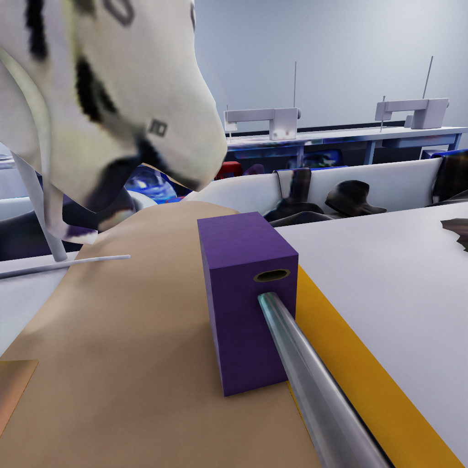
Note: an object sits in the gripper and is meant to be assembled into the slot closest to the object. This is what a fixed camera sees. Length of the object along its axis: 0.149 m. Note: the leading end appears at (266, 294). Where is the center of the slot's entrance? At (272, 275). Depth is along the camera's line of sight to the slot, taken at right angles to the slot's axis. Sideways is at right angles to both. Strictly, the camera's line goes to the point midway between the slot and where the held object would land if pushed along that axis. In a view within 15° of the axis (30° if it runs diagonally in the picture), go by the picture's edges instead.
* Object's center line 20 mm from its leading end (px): (286, 331)
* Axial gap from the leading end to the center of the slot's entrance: 2 mm
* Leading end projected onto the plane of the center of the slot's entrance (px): (264, 291)
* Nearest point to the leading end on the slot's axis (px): (273, 278)
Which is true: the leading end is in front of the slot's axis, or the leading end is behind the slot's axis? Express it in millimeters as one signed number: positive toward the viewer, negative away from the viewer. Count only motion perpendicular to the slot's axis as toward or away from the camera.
-5
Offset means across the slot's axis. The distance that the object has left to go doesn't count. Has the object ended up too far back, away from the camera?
Yes
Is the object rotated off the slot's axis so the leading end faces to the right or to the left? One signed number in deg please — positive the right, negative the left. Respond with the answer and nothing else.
1
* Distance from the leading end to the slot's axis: 8 mm
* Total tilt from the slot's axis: 1 degree
